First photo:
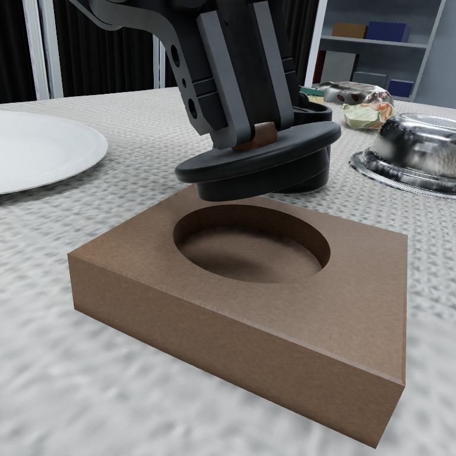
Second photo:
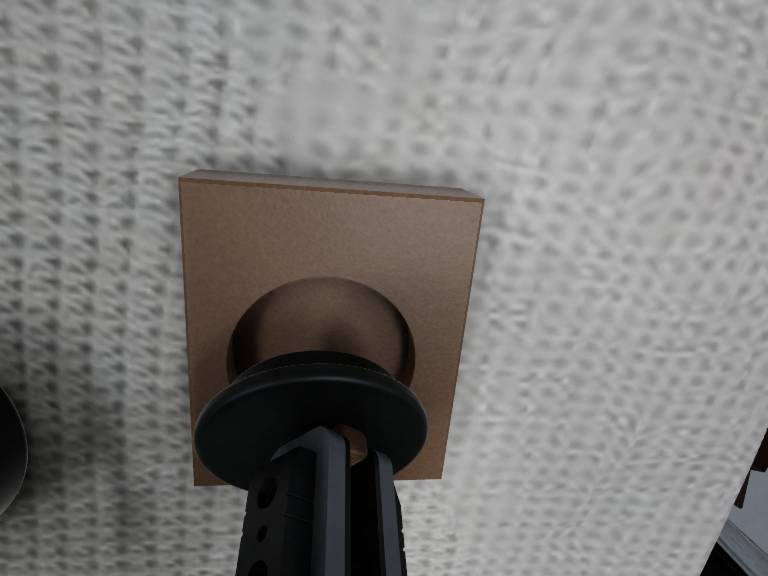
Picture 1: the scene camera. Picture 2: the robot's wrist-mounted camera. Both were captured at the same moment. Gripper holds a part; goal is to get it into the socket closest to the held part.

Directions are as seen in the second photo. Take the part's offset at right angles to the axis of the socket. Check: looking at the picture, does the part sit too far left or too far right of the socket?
Too far left
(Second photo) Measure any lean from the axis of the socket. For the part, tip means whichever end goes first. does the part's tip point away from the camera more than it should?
no
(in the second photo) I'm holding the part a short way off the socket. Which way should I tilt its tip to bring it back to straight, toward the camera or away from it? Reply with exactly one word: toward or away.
away
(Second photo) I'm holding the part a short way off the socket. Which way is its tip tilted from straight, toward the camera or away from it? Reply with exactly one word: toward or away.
toward
